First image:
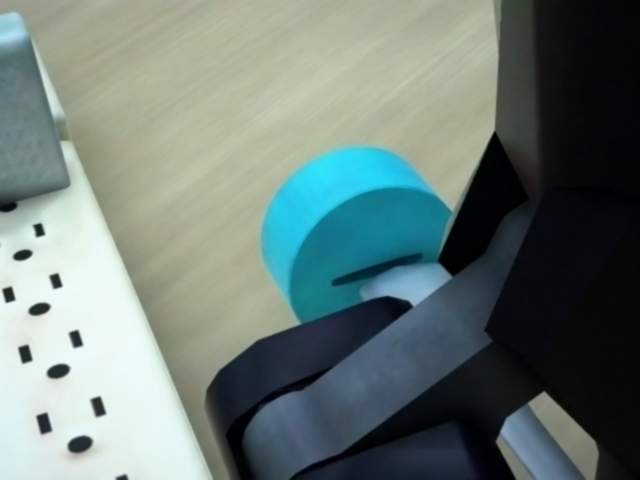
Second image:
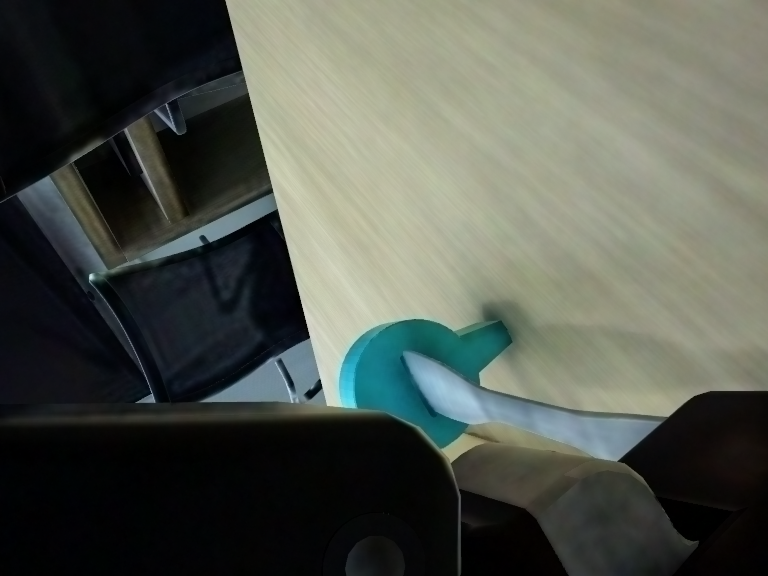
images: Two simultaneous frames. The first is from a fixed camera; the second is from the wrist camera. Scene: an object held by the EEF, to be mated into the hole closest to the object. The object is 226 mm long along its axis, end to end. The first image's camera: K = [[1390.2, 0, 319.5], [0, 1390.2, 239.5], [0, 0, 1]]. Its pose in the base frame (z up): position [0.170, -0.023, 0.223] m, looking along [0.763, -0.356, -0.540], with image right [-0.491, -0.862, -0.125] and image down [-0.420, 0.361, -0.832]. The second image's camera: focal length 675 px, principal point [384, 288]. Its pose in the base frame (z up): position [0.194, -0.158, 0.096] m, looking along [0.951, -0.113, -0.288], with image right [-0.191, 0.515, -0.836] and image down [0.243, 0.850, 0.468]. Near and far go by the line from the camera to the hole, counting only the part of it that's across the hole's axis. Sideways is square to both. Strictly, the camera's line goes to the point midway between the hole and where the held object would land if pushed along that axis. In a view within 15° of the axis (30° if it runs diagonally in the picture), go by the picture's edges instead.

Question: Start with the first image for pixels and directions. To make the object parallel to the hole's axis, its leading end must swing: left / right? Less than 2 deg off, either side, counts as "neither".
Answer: neither

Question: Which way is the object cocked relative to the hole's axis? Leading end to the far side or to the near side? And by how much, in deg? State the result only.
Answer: 3 deg to the far side
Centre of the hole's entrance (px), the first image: [377, 269]
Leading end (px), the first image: [396, 269]
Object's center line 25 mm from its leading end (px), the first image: [434, 323]
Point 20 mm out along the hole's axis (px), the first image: [410, 313]
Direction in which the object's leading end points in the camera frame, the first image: [-0.29, -0.46, 0.84]
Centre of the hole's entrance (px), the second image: [418, 386]
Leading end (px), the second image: [415, 378]
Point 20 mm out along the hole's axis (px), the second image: [440, 389]
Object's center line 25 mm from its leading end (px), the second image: [441, 386]
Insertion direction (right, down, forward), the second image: [-0.28, 0.09, 0.96]
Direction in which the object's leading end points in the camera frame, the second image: [-0.27, 0.04, 0.96]
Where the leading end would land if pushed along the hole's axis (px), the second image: [412, 377]
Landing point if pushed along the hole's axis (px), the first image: [391, 263]
